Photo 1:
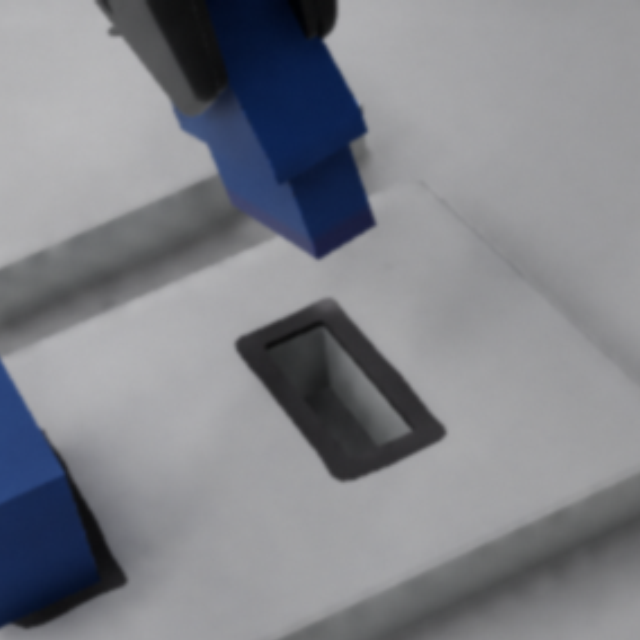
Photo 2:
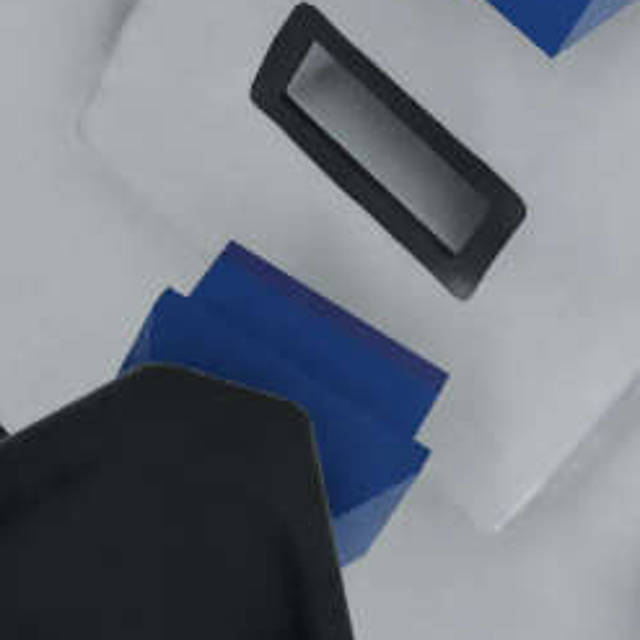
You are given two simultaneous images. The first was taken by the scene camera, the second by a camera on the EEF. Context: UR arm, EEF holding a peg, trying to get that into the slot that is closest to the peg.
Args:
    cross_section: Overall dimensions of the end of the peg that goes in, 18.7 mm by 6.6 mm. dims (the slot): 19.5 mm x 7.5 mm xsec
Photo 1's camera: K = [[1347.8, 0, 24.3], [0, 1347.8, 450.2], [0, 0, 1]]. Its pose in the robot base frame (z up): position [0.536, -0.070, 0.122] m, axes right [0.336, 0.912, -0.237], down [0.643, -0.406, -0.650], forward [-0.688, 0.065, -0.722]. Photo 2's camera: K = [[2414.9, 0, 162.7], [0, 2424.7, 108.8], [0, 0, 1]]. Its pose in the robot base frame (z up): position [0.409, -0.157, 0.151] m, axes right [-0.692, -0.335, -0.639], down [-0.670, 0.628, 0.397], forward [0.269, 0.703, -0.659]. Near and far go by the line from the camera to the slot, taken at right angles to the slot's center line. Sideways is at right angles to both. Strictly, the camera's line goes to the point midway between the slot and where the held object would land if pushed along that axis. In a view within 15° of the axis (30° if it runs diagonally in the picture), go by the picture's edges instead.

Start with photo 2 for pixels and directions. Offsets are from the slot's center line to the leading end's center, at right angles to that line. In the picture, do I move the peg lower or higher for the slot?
Move it higher in the picture.
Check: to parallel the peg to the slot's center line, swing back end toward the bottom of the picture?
no
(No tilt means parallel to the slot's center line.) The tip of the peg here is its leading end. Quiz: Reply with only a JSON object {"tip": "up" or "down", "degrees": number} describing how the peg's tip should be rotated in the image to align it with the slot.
{"tip": "down", "degrees": 12}
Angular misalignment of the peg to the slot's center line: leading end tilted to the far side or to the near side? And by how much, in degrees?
far side, 11°
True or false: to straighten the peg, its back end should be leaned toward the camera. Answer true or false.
false
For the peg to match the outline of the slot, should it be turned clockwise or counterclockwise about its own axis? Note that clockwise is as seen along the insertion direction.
clockwise
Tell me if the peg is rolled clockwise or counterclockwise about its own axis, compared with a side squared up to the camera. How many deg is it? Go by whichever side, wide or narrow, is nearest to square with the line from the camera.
counterclockwise, 3°
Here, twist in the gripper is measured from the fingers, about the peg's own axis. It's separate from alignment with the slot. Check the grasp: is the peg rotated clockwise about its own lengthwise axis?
no
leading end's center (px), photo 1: (300, 214)
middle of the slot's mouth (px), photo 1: (335, 386)
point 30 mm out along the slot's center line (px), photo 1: (312, 155)
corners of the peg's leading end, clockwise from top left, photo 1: (231, 204), (283, 172), (377, 225), (318, 260)
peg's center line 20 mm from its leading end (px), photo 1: (232, 36)
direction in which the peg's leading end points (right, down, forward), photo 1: [0.42, 0.73, 0.54]
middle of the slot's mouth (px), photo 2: (382, 149)
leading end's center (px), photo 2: (322, 336)
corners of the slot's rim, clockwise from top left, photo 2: (312, 35), (493, 205), (452, 263), (276, 96)
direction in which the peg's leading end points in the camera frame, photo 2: [0.41, -0.46, 0.79]
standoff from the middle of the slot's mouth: 16.6 mm
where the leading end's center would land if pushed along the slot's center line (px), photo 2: (449, 237)
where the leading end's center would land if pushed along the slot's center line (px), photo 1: (313, 332)
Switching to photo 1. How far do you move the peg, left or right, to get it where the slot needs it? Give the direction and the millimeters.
1.7 mm right
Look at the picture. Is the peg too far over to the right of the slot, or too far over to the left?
left
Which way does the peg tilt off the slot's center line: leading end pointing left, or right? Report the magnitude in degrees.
right, 12°
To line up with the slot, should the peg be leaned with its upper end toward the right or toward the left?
Its upper end should be leaned toward the right.
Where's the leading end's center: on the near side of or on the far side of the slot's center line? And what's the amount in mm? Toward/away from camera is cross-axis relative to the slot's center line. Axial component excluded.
far side, 8.4 mm
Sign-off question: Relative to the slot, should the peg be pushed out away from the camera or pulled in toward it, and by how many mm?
In toward the camera, 8.4 mm
